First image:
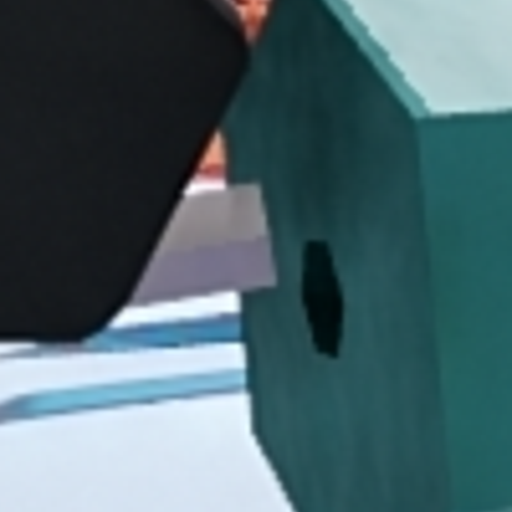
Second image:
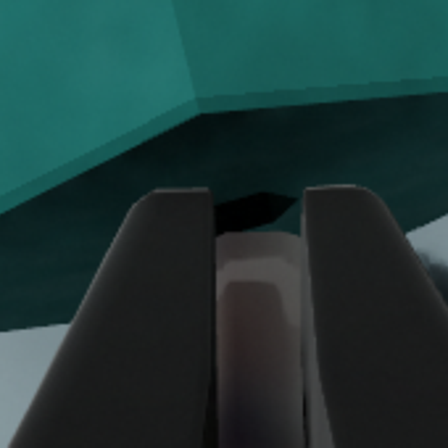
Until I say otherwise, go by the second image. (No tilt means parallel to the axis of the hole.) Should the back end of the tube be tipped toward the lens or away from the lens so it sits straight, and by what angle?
Toward the lens, 5°
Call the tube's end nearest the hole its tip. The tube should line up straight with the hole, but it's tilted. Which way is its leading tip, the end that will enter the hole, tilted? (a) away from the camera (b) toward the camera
b
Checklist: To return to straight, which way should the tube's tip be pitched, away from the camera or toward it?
The tip should be pitched 5° away from the camera.
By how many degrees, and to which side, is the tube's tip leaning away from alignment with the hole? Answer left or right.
14 degrees, right
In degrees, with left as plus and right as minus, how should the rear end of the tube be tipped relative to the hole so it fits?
-14°
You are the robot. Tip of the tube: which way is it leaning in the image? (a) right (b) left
a
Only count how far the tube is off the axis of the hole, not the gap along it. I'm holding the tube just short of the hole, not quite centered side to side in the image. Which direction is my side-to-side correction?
Leftward.
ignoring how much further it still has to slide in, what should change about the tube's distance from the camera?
make it farther
